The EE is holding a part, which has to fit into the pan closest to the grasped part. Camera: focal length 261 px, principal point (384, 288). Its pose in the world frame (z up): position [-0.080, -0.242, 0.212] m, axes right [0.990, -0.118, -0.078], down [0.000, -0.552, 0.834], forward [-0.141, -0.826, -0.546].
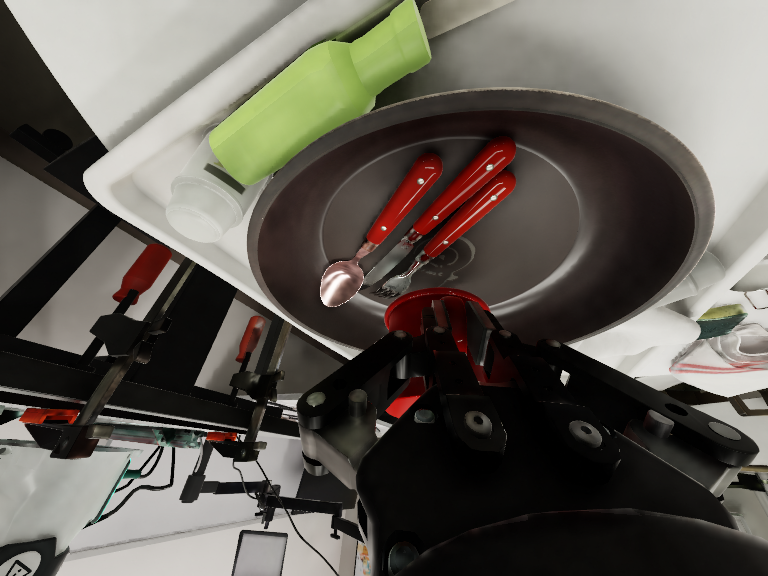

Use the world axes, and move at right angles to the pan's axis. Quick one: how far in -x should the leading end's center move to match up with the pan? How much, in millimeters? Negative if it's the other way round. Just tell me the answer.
-4
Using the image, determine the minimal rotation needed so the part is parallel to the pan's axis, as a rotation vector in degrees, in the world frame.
[5, 0, 0]
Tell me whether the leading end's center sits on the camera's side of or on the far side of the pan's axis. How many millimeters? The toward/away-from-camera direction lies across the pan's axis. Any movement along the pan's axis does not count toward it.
Far side, 13 mm
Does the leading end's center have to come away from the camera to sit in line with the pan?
No
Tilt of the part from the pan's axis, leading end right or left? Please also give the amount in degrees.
Left, 1 deg
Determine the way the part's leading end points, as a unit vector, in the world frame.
[-0.01, -0.08, -1.00]
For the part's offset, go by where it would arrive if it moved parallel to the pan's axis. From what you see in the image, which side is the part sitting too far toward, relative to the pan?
The left
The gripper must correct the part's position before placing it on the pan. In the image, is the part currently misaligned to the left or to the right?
To the left
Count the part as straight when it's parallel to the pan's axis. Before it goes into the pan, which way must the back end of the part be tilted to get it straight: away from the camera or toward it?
The back end must be tilted 5° away from the camera.
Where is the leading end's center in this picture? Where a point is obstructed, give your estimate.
(435, 317)
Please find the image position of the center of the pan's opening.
(441, 304)
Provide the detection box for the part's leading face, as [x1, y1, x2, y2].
[385, 286, 490, 340]
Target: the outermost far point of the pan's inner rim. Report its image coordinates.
(442, 361)
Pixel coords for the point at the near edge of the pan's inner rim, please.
(437, 113)
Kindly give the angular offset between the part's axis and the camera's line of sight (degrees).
58 deg
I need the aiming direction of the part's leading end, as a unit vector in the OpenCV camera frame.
[0.08, -0.78, 0.61]
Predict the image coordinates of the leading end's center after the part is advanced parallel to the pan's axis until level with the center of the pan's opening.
(435, 312)
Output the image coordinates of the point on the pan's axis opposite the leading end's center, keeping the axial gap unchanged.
(441, 310)
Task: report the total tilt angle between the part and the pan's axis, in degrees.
5 deg
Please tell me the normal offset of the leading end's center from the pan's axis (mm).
14 mm
